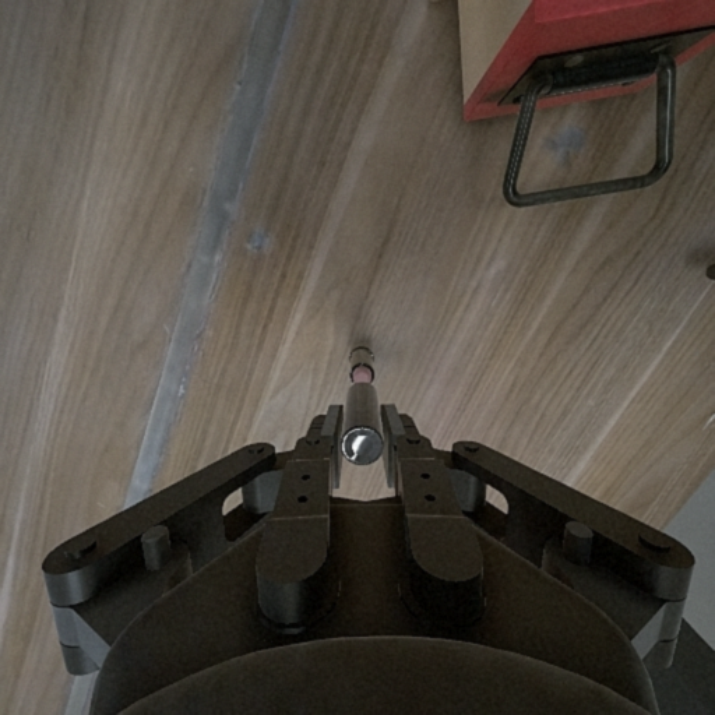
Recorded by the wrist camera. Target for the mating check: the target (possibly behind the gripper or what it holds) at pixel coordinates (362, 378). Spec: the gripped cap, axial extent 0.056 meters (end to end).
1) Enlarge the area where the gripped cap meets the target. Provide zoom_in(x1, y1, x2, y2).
zoom_in(310, 350, 450, 490)
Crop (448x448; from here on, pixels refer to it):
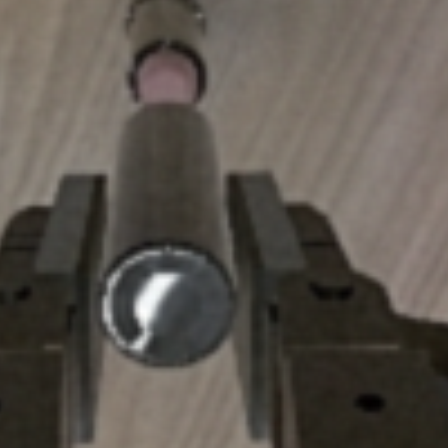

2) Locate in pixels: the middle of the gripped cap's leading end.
(168, 150)

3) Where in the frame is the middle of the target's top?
(167, 90)

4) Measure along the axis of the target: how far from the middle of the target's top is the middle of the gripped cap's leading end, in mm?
Can't tell exactly from this far: roughly 9 to 30 mm. A closer look would settle it.

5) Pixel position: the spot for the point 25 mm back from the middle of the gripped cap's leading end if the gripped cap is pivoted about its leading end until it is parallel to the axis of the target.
(169, 208)

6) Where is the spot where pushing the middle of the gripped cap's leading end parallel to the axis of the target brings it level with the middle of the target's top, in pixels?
(167, 125)

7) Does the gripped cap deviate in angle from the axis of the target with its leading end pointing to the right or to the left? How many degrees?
0.6° right

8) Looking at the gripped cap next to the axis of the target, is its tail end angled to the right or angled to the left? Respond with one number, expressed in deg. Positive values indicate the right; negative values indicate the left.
-0.6

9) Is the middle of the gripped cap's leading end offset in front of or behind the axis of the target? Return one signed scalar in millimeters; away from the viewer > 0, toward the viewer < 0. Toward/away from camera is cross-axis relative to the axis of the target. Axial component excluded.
+7.1

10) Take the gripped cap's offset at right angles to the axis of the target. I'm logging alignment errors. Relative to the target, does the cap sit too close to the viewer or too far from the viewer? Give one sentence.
It sits too far from the viewer.
